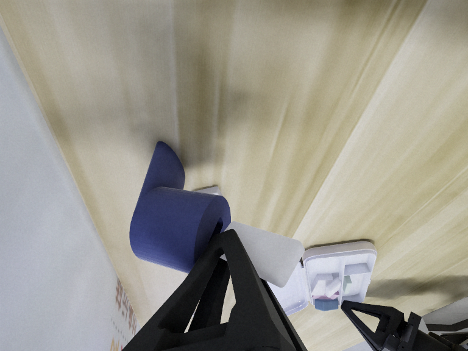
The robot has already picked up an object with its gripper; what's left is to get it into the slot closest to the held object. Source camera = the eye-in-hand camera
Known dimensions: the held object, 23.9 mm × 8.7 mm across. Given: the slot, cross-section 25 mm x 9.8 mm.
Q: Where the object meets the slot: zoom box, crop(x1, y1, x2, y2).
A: crop(160, 180, 330, 350)
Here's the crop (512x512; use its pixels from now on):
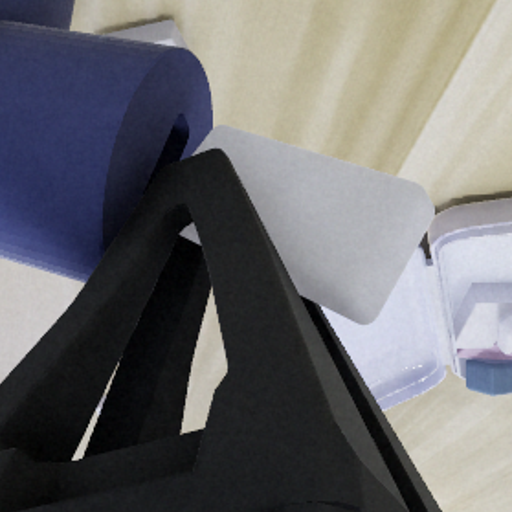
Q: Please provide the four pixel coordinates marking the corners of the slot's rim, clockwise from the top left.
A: (181,107), (191,132), (148,232), (135,210)
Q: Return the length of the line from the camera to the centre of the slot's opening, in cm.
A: 16.6 cm
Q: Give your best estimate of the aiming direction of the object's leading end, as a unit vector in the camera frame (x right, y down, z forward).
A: [-0.66, -0.06, 0.75]
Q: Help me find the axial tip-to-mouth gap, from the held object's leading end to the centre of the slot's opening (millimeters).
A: 6.3 mm
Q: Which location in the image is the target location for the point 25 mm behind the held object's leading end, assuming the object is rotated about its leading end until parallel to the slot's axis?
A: (306,198)
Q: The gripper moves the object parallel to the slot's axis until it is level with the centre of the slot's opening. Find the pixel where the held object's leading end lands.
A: (164,167)
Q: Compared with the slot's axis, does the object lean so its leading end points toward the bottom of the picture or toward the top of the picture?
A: Up
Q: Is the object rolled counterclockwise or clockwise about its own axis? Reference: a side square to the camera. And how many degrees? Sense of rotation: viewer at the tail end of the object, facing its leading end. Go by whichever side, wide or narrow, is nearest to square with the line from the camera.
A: Clockwise, 23°
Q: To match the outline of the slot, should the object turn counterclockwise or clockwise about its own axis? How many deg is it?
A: Counterclockwise, 2°
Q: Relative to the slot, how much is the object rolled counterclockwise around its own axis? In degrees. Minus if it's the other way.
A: -2
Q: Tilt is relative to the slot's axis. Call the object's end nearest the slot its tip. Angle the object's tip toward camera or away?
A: toward
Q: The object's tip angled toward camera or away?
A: away
